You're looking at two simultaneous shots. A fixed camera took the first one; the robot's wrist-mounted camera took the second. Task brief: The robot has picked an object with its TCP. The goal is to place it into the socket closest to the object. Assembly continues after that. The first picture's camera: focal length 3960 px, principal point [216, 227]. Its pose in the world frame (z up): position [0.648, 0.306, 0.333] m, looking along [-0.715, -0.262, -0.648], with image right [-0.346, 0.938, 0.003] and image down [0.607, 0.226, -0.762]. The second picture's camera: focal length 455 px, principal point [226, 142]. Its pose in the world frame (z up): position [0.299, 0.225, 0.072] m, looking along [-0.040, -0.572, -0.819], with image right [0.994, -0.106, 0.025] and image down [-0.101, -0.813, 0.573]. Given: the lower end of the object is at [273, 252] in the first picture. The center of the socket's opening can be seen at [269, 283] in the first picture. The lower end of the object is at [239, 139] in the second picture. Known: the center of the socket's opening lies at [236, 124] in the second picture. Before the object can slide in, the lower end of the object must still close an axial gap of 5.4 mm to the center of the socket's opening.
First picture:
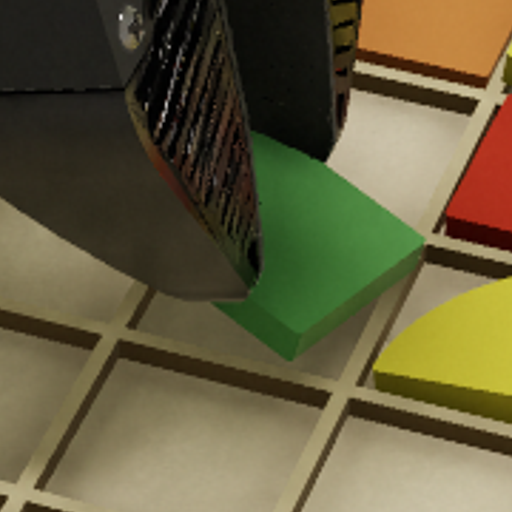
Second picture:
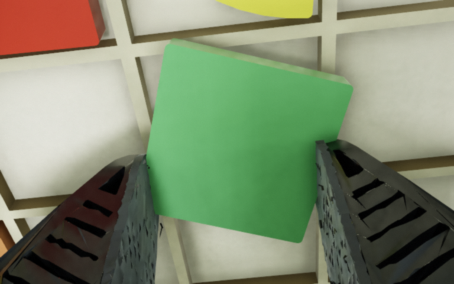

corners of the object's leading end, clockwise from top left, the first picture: [125, 238], [257, 148], [417, 266], [289, 362]
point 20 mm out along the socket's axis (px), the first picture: [271, 158]
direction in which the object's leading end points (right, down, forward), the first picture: [-0.23, 0.70, 0.67]
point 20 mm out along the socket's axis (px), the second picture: [242, 207]
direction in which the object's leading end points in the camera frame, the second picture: [0.02, -0.37, 0.93]
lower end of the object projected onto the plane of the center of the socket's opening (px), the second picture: [237, 121]
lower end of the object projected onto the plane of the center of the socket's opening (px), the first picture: [272, 285]
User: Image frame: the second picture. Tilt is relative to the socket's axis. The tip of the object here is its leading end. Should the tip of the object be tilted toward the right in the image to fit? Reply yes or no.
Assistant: no
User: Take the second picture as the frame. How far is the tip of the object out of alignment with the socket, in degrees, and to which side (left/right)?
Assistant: 2 degrees, right
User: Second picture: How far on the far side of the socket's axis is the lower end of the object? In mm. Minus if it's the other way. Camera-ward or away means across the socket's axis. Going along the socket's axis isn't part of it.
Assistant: -1
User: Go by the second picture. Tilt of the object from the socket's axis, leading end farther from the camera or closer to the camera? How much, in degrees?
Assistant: farther, 13°
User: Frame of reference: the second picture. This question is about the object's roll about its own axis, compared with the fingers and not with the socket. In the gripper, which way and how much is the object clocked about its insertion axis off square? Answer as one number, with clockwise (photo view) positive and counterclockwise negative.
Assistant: 18°
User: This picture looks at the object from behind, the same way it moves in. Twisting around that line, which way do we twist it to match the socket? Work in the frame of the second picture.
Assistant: Counterclockwise.
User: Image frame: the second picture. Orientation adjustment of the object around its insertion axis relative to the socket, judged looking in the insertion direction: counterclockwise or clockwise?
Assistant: counterclockwise
